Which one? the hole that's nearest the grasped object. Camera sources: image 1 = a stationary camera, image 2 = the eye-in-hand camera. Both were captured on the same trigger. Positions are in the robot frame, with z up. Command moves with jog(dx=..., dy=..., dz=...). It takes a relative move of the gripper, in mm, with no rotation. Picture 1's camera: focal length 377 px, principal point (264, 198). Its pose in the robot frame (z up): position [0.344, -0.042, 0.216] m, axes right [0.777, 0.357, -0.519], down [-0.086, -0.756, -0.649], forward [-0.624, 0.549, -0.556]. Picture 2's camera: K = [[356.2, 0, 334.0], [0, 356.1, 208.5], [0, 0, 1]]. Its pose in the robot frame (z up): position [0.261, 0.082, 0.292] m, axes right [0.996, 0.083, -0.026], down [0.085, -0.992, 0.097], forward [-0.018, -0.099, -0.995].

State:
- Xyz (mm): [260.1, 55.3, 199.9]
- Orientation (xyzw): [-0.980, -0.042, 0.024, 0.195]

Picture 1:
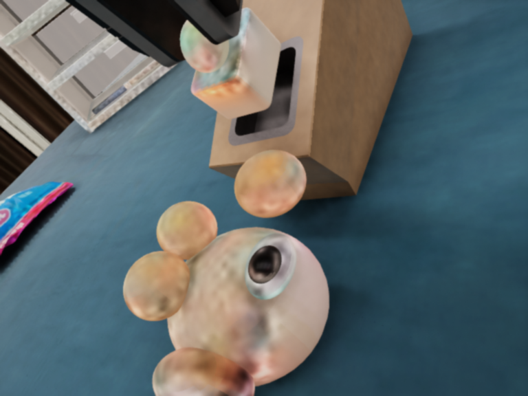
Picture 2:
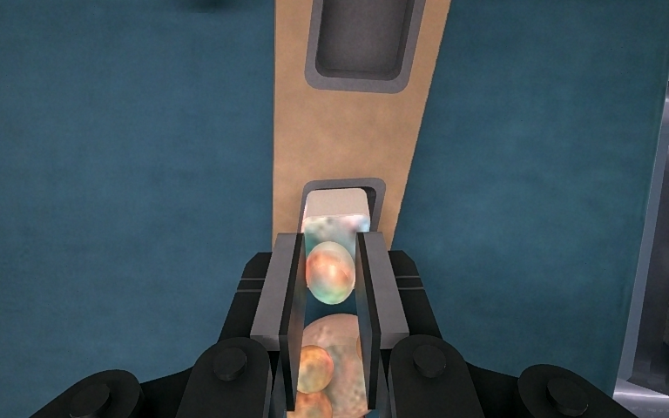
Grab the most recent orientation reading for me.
[-0.980, -0.042, 0.024, 0.195]

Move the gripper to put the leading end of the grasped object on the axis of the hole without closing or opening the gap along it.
jog(dx=2.2, dy=-2.4, dz=-1.4)
